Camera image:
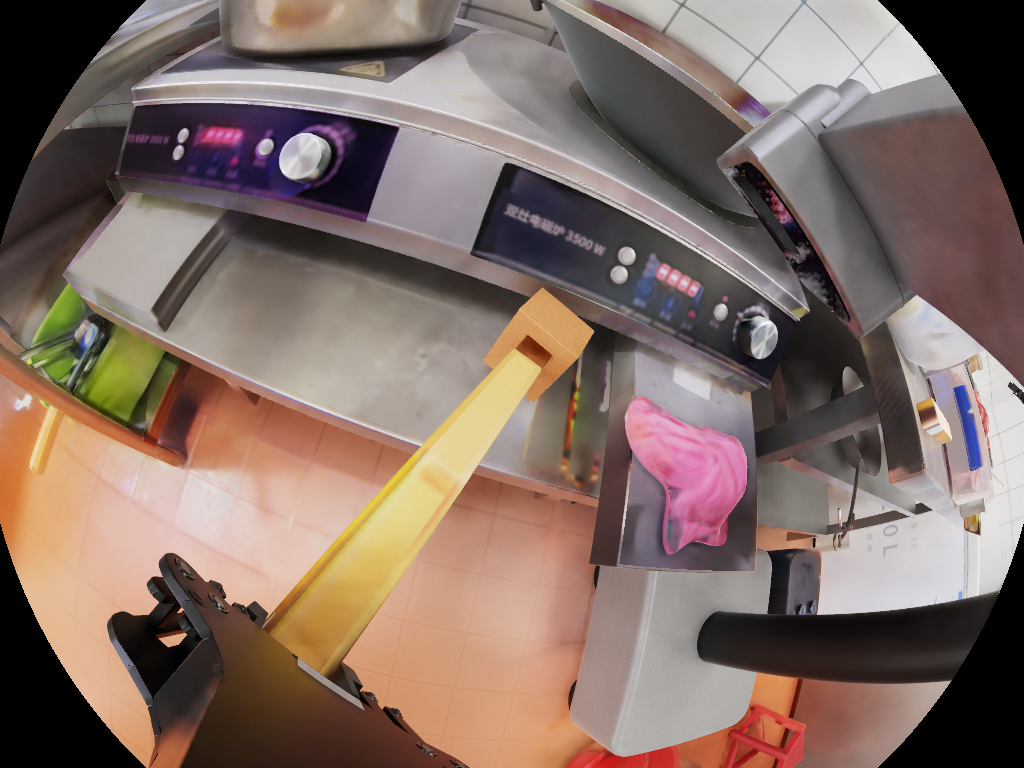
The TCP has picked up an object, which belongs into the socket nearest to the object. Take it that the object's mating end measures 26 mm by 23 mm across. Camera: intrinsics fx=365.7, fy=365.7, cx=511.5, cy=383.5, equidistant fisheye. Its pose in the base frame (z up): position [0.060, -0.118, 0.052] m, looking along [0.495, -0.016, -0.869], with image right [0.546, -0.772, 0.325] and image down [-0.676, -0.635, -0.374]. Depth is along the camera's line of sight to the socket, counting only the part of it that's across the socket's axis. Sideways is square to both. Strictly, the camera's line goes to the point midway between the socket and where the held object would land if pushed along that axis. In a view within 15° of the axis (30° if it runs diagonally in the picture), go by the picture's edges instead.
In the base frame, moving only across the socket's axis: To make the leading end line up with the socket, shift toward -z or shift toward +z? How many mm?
1.5 mm -z
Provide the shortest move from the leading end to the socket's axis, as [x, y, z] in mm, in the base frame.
[-0.4, -0.7, -1.5]
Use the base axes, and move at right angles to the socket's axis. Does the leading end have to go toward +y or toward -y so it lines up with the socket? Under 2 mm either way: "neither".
neither
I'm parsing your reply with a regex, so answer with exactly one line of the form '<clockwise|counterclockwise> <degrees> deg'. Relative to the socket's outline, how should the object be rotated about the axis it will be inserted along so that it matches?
clockwise 5 deg
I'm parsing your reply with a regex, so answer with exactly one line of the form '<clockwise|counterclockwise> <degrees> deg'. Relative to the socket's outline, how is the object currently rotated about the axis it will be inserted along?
counterclockwise 5 deg
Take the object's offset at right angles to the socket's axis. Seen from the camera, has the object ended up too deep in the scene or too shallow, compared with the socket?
Too shallow
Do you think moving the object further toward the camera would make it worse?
Yes
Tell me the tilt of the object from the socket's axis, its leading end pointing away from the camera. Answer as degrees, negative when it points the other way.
4
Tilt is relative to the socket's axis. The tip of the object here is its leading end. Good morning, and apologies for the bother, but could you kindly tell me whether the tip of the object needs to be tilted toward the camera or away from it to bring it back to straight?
Toward
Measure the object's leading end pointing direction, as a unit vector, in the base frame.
[0.94, 0.01, -0.33]
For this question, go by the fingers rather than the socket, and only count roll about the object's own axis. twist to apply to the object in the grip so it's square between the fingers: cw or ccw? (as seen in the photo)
cw
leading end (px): (521, 367)
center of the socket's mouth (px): (532, 355)
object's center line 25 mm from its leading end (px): (506, 386)
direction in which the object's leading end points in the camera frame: [0.40, -0.52, 0.75]
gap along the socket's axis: 20.8 mm
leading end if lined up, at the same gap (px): (520, 369)
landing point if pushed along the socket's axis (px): (533, 353)
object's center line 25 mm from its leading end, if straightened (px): (505, 387)
